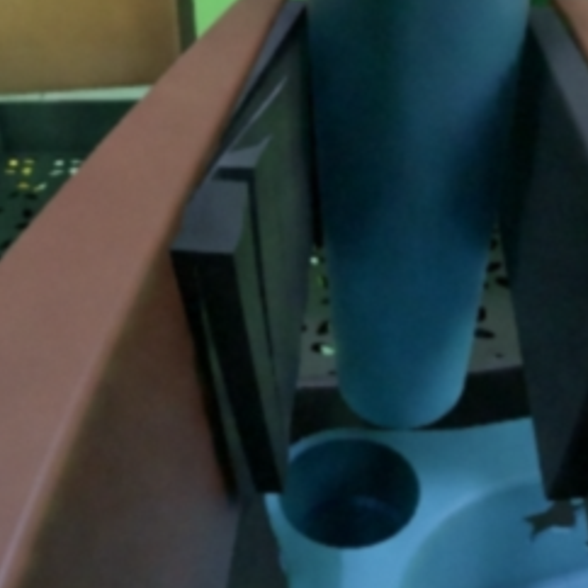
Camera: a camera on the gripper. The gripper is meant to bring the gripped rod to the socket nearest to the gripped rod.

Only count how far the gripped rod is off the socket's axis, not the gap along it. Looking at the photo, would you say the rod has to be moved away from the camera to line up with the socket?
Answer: No
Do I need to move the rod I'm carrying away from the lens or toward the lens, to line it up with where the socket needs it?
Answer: I need to move it toward the lens.
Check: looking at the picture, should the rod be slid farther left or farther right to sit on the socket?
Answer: Farther left
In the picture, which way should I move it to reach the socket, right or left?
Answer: left
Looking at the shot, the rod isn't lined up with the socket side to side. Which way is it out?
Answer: Right
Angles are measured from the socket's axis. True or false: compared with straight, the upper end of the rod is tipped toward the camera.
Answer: True
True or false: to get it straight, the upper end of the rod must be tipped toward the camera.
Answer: False
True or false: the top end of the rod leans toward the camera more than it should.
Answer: True
